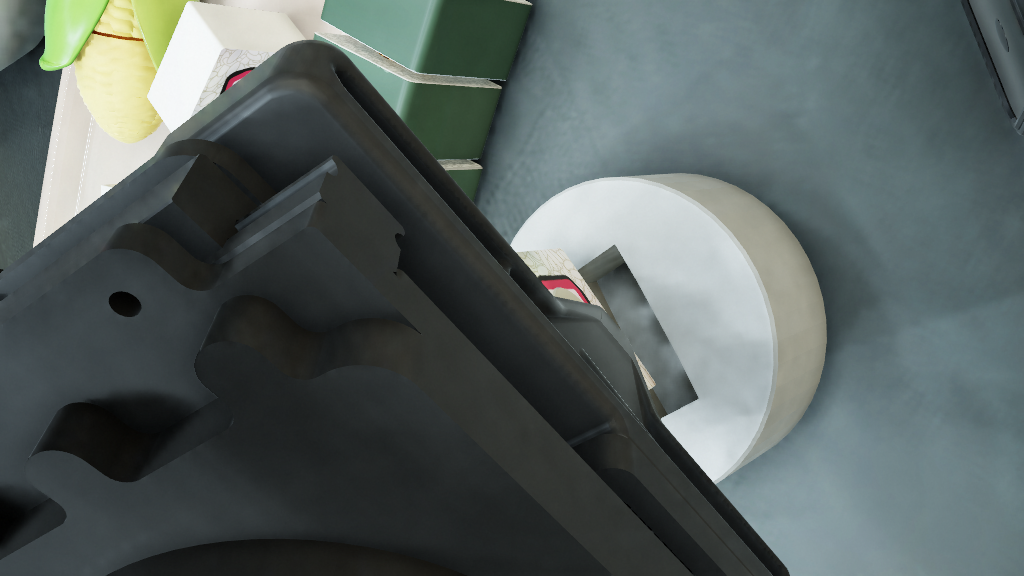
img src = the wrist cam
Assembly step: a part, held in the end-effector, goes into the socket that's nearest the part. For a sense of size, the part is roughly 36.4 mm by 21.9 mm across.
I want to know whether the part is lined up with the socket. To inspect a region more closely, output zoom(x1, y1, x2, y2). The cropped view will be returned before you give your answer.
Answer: zoom(430, 110, 780, 460)
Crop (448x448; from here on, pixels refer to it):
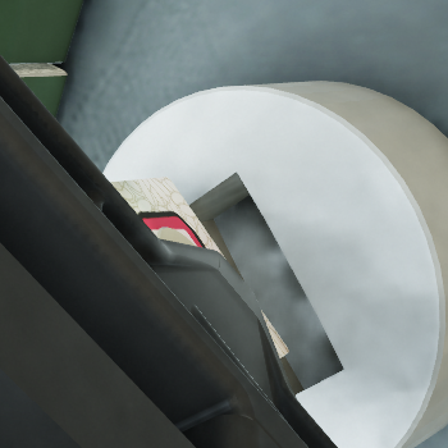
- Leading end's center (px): (181, 296)
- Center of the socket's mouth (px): (241, 298)
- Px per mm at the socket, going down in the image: 5.8
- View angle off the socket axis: 33°
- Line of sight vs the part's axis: 20°
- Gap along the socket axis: 6.6 mm
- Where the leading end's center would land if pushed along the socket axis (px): (202, 290)
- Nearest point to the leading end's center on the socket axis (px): (220, 304)
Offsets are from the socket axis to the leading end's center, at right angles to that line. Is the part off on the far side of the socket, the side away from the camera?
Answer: Yes
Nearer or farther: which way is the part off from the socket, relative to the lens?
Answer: Farther
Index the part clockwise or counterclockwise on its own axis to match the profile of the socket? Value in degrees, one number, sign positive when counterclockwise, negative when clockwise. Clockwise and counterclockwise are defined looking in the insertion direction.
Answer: -5
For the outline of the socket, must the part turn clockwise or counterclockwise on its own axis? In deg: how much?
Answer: Clockwise, 5°
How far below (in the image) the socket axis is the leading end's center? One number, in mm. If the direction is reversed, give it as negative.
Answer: -3.3
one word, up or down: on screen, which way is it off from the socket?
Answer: up
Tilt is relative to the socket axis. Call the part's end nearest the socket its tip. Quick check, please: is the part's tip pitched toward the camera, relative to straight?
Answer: No
